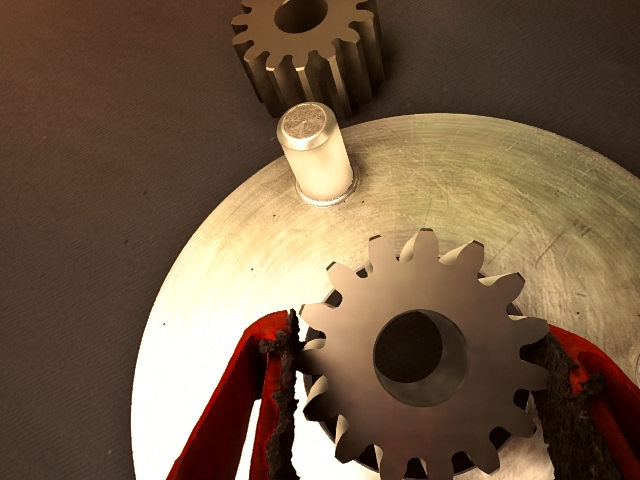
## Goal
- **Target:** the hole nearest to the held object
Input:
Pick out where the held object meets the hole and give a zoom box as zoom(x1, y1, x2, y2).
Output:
zoom(220, 90, 610, 480)
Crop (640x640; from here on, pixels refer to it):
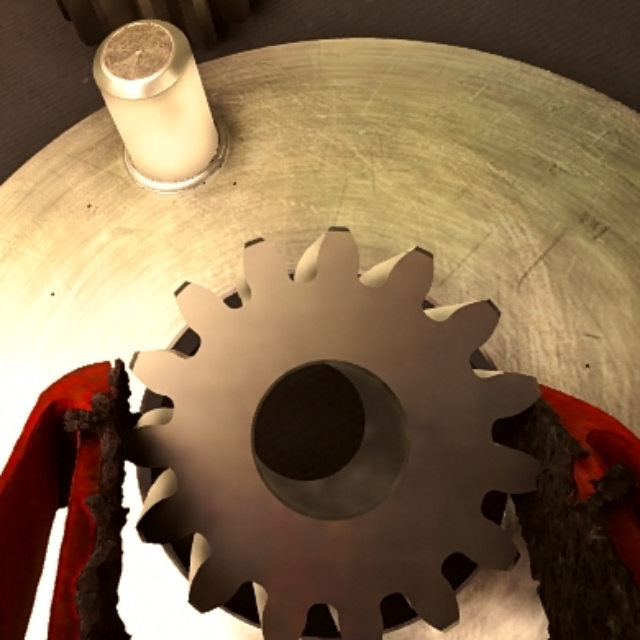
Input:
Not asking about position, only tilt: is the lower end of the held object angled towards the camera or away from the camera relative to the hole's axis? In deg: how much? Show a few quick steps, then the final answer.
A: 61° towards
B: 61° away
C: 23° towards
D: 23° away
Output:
Lower end at [304, 419]
20 mm back along its center line: [323, 434]
If it were straight, that would be at [287, 364]
The difference has a component of 72.2 px towards the camera
At about 9.16 px/mm, that's 72.2 / 9.16 = 7.9 mm
Its top leans asin(7.9 / 20) = 23° that way, so its lower end points away from the camera
Final answer: D
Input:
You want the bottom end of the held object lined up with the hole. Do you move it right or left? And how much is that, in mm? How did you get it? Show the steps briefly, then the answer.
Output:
Lower end at [304, 419], hole at [318, 436]
Gap along the axis ≈ 11.6 mm
Pushed straight in, it lands at [312, 444]
Its miss has a component of 7.9 px left
Scale that way ≈ 7.38 px/mm
Offset = 7.9 / 7.38 = 1.1 mm
Final answer: Right, 1.1 mm
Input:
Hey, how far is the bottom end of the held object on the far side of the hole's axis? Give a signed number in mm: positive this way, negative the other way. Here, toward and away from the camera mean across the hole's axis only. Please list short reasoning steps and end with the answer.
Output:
Lower end at [304, 419], hole at [318, 436]
Gap along the axis ≈ 11.6 mm
Pushed straight in, it lands at [312, 444]
Its miss has a component of 5.8 px towards the camera
Scale that way ≈ 7.26 px/mm
Offset = 5.8 / 7.26 = 0.8 mm
Final answer: -0.8
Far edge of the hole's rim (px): [270, 275]
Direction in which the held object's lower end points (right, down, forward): [0.05, 0.11, 0.99]
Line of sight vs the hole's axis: 16°
